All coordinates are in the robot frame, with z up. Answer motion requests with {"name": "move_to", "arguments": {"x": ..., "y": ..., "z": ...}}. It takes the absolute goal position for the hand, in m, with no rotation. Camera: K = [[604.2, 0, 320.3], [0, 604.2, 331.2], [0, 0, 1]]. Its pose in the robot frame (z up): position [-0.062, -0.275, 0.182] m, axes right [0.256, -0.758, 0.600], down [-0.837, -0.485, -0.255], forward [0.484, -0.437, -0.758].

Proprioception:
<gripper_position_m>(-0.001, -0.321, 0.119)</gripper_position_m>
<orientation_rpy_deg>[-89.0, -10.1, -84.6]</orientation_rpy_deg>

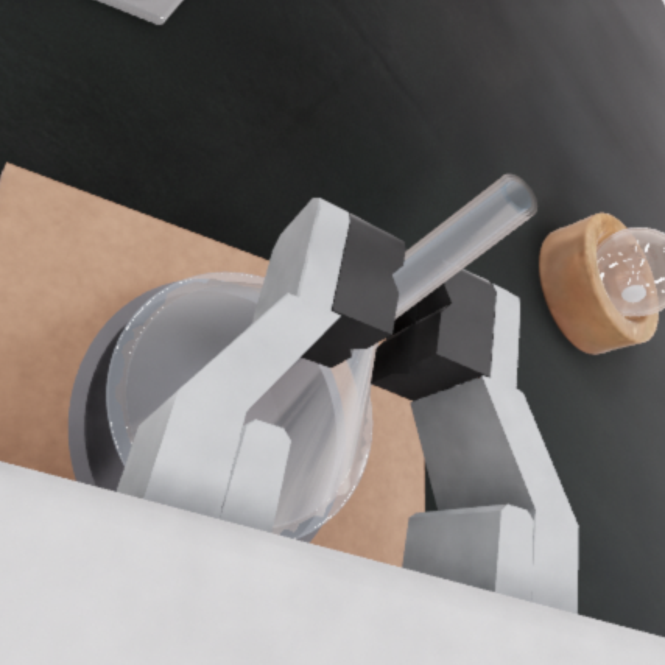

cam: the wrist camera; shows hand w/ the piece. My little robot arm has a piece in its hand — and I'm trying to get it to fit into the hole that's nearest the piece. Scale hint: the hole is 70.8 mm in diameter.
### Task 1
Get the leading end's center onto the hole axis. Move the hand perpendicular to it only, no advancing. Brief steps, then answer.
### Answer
Now at (-0.001, -0.321, 0.119)
Move by (-0.002, -0.004, 0.000)
x: -0.001 - 0.002 = -0.003
y: -0.321 - 0.004 = -0.325
z: 0.119 + 0.000 = 0.119
Answer: {"name": "move_to", "arguments": {"x": -0.003, "y": -0.325, "z": 0.119}}
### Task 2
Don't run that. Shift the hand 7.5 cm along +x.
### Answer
{"name": "move_to", "arguments": {"x": 0.074, "y": -0.321, "z": 0.119}}
